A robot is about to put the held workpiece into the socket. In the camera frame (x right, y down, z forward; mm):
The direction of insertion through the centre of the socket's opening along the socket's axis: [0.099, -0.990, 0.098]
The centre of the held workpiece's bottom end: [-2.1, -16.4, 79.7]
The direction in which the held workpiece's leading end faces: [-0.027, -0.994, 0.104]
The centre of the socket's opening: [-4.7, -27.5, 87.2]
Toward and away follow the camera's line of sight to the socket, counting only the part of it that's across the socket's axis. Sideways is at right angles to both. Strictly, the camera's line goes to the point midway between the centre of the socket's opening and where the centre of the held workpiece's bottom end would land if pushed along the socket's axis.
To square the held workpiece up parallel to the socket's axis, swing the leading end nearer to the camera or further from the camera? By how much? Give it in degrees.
Nearer, 1°

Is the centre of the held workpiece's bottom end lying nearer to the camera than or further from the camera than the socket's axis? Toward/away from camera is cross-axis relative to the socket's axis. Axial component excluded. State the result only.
Nearer

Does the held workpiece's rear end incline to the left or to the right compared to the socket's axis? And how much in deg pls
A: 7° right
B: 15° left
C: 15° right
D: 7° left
A

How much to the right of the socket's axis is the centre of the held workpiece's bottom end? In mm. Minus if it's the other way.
3.2
